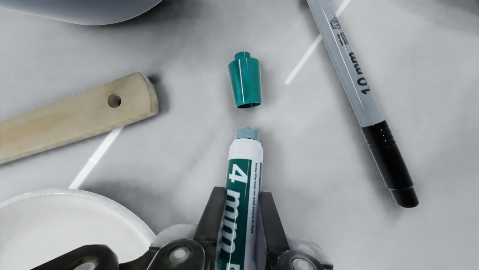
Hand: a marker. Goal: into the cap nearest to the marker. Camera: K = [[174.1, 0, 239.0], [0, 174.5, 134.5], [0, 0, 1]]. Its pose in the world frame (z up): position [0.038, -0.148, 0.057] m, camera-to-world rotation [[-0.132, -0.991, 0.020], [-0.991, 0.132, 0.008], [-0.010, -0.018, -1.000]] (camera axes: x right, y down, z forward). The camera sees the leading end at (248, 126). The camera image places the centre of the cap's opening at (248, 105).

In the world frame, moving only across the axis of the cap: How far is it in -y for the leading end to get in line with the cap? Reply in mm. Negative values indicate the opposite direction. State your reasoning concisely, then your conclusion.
Move right ≈ 1.9 mm, along [0.00, -1.00, 0.06]
Move away from the camera ≈ -0.3 mm, along [0.00, -0.06, -1.00]
y: 1.9 × -1.0 + -0.3 × -0.06 = -1.9 mm
=> 1.9
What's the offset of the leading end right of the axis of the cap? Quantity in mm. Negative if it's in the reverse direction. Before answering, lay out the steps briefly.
Leading end at (248, 126), cap at (248, 105)
Gap along the axis ≈ 11.4 mm
Pushed straight in, it lands at (245, 106)
Its miss has a component of 3.5 px left
Scale that way ≈ 1.83 px/mm
Offset = 3.5 / 1.83 = 1.9 mm
=> -1.9
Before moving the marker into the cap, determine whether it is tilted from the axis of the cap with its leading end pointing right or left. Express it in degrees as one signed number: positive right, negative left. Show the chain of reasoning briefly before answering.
Leading end at (248, 126)
50 mm back along its center line: (239, 229)
If it were straight, that would be at (260, 218)
The difference has a component of 19.9 px left
At about 2.01 px/mm, that's 19.9 / 2.01 = 9.9 mm
Its rear end leans asin(9.9 / 50) = 11° that way, so its leading end points right
=> 11
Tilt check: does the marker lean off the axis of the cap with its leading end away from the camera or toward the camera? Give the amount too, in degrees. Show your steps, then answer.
If it were straight, the marker would be seen about 87° from end-on
It's seen about 67° from end-on
Its rear end leans 87 - 67 = 20° toward the camera, so its leading end points away from the camera
=> away, 20 deg
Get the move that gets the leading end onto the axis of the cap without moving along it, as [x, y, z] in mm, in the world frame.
[0.0, -1.9, 0.4]
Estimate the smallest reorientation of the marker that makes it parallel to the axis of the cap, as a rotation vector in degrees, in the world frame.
[0, -20, 13]
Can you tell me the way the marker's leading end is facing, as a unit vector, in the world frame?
[0.92, -0.22, -0.33]
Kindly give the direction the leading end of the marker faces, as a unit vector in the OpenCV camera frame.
[0.10, -0.93, 0.35]
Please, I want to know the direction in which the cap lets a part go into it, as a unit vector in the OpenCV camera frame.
[-0.13, -0.99, 0.02]
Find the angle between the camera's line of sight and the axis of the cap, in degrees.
80 deg
